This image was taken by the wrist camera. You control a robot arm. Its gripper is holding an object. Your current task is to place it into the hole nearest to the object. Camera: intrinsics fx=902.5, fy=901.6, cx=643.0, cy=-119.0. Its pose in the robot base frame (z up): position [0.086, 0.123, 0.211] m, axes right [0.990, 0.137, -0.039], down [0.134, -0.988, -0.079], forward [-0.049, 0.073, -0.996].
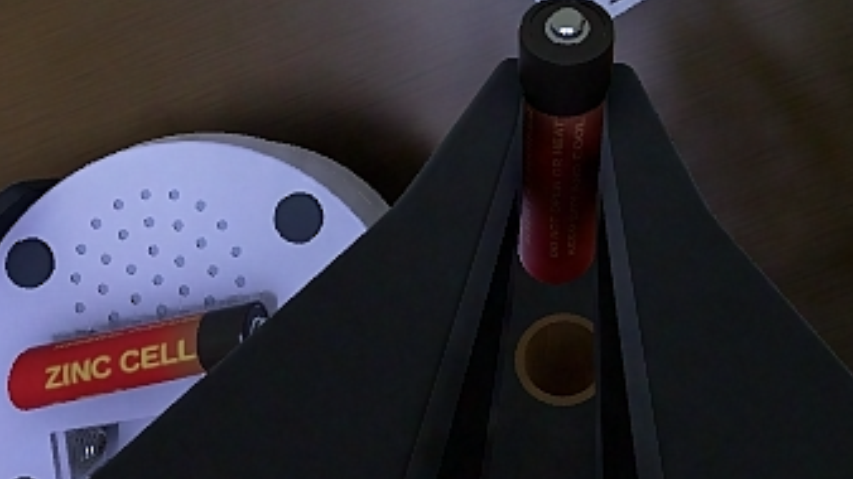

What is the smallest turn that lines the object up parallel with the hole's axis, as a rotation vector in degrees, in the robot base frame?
[-8, 0, 0]

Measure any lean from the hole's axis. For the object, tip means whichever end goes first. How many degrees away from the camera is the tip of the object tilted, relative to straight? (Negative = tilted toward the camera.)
8°

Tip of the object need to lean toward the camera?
Yes

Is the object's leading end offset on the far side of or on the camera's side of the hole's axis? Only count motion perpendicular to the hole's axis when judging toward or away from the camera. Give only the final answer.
camera's side

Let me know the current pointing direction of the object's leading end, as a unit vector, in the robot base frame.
[-0.01, -0.75, -0.66]

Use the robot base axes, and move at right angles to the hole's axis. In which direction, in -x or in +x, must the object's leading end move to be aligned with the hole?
+x

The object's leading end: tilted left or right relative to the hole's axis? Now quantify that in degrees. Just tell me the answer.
1 degree right

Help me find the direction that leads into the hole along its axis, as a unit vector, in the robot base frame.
[0.00, -0.83, -0.55]
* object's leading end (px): (557, 249)
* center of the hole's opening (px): (563, 357)
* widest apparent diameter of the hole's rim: 80 px
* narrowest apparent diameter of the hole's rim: 75 px
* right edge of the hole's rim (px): (603, 359)
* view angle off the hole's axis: 32 degrees
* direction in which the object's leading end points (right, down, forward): [-0.08, 0.79, 0.61]
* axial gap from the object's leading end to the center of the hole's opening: 28 mm
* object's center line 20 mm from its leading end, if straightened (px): (564, 141)
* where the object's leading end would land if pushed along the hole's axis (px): (548, 375)
